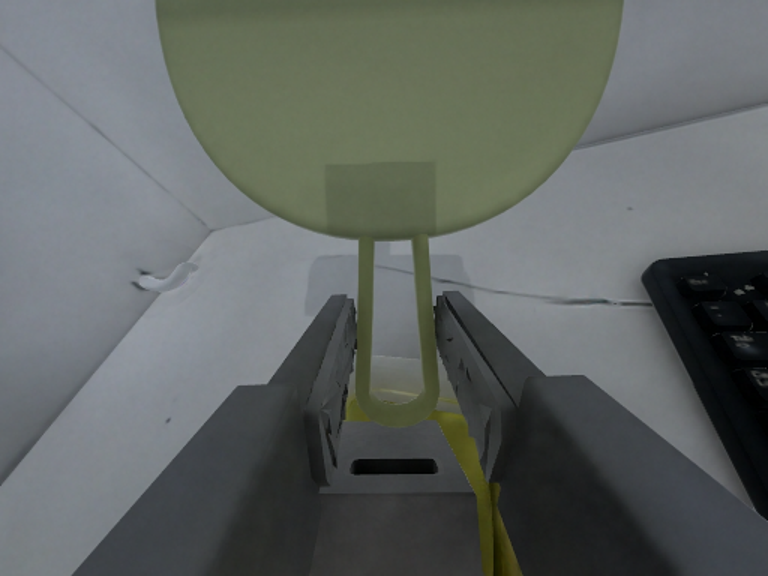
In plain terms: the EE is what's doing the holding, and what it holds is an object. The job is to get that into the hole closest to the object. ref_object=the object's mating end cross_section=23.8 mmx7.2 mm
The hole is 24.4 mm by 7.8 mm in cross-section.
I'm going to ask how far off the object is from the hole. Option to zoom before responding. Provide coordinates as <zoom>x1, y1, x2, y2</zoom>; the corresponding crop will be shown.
<zoom>150, 166, 560, 576</zoom>
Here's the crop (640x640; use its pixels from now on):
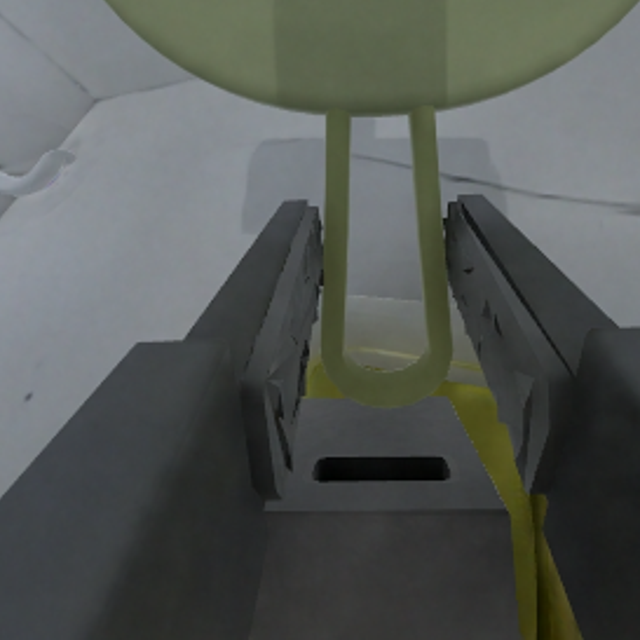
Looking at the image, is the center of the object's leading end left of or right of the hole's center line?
Right
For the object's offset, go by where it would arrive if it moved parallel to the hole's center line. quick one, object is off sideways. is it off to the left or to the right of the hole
to the right
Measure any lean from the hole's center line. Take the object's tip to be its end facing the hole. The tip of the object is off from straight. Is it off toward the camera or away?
away
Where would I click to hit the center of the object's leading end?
(387, 400)
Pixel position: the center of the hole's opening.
(381, 468)
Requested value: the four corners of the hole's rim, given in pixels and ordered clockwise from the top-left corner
(316, 457), (444, 455), (453, 480), (310, 482)
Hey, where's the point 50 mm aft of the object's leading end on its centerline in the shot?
(379, 127)
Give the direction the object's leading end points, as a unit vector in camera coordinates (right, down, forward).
[0.03, 1.00, 0.06]
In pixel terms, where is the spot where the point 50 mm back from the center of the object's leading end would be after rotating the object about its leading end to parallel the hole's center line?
(380, 140)
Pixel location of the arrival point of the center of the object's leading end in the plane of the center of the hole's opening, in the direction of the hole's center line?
(389, 470)
